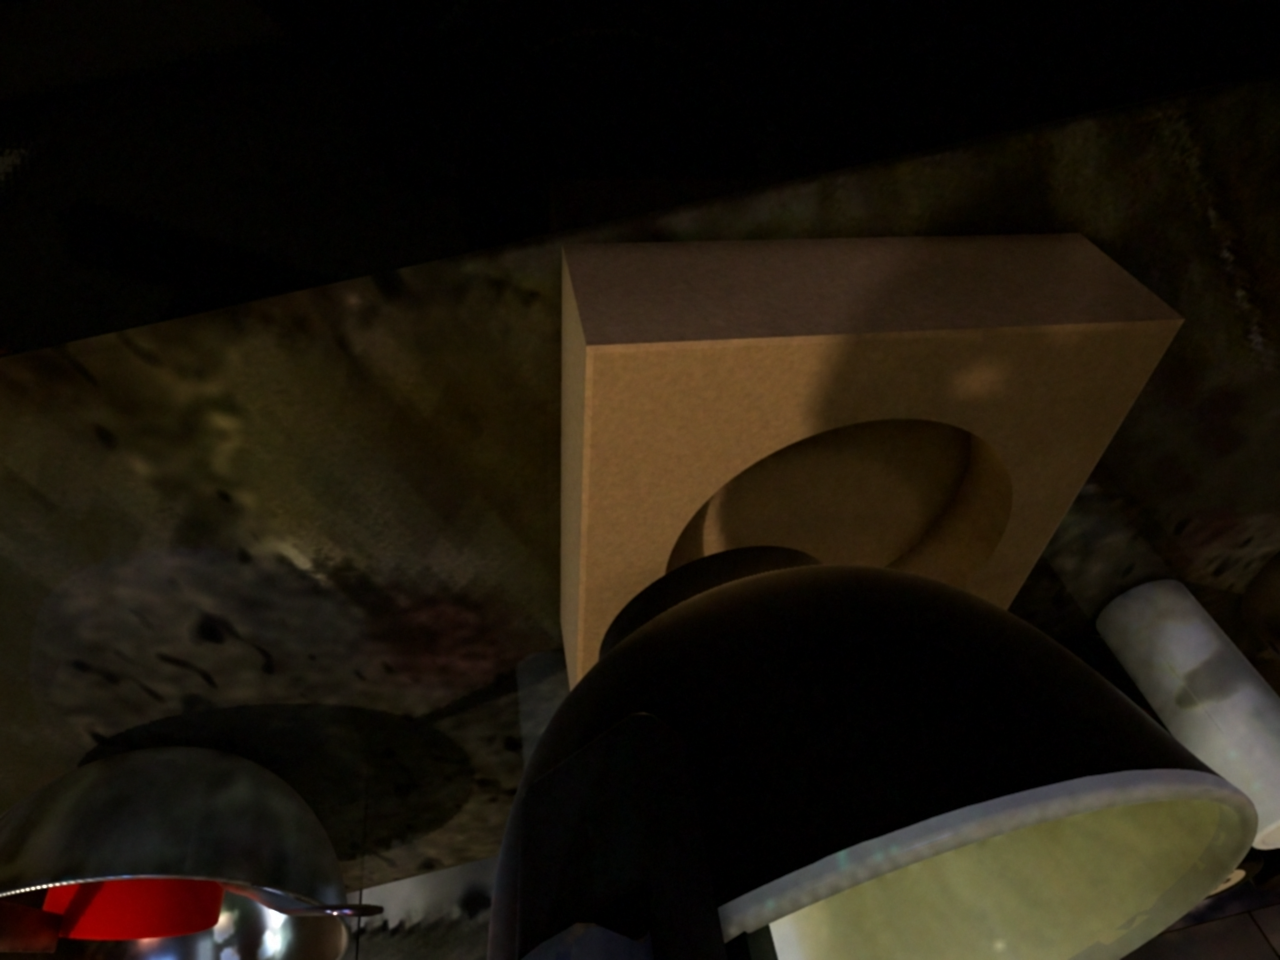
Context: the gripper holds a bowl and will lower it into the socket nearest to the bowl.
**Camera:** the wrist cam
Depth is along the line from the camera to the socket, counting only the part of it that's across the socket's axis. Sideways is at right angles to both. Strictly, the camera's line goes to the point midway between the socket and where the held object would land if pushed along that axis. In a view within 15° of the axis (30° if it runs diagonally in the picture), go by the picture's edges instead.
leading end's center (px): [720, 635]
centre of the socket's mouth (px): [838, 558]
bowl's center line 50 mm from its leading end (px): [826, 882]
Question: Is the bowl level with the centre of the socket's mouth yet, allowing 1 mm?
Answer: no
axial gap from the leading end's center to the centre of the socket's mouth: 29.9 mm
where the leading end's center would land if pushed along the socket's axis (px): [687, 529]
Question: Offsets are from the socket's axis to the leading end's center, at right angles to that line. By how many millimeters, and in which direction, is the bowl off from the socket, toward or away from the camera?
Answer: 31.2 mm toward the camera
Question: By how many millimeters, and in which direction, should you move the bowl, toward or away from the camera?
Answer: 31.2 mm away from the camera
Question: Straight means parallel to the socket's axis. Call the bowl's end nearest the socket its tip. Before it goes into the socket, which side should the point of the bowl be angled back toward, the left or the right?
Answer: It should be angled back toward the right.
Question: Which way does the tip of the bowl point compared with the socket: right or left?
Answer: Left
